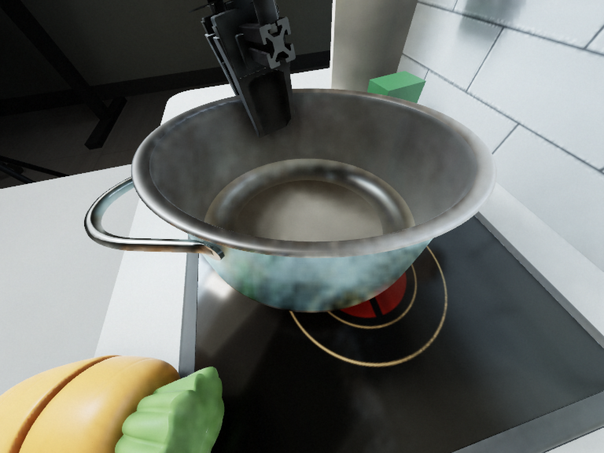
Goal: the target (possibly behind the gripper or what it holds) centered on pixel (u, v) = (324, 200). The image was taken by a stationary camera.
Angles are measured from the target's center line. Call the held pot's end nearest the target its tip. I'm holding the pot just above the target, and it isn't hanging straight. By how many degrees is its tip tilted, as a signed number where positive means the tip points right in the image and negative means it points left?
-2°
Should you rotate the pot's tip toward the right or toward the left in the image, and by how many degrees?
Toward the right, 2°
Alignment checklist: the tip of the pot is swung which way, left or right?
left
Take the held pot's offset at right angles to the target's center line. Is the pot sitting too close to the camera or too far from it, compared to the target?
Too close
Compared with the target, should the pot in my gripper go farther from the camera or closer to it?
It should go farther from the camera.
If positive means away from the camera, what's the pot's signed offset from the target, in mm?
-30.9 mm
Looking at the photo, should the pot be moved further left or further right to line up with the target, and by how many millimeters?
Further right, 10.5 mm
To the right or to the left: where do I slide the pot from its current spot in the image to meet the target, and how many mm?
To the right, 10.5 mm
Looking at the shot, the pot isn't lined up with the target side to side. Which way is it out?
Left
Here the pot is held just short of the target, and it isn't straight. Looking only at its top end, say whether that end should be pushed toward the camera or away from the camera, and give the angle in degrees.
Toward the camera, 9°
